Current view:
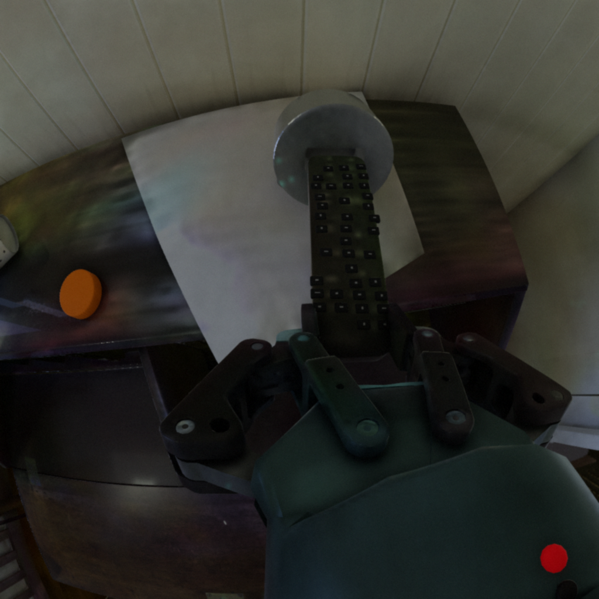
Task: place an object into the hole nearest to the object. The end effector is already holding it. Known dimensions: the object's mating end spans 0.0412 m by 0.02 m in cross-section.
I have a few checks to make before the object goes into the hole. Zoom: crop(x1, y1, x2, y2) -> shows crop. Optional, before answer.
crop(220, 70, 500, 350)
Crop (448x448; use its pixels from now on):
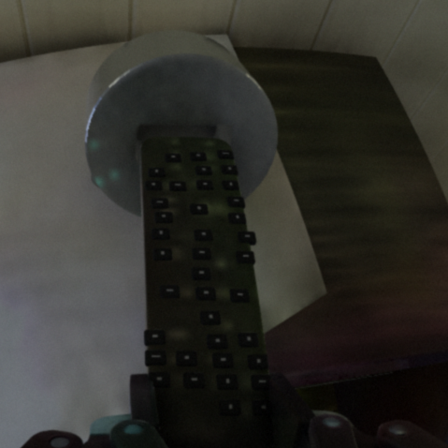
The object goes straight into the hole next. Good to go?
No. Tilt the object's tail end 8 degrees to the right and 14 degrees toward the viewer, pivoting on its leading end. Then guide it straight in.
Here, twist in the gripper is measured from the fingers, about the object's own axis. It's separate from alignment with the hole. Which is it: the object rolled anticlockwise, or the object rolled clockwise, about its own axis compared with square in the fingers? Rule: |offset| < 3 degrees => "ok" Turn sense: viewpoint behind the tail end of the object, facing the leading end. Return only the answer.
ok
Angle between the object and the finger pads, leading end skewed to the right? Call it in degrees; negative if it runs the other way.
0
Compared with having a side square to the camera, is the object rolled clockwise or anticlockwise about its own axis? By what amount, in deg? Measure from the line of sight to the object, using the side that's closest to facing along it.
10 degrees clockwise
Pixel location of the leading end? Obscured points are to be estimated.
(183, 149)
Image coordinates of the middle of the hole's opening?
(183, 146)
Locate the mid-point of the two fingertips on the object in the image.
(204, 397)
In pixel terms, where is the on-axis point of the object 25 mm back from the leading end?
(188, 188)
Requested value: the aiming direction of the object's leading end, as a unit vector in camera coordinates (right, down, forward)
[-0.01, -0.92, 0.38]
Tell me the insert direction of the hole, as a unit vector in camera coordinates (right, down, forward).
[-0.06, -0.79, 0.61]
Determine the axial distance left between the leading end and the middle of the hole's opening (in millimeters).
4
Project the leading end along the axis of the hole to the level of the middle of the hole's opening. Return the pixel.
(182, 146)
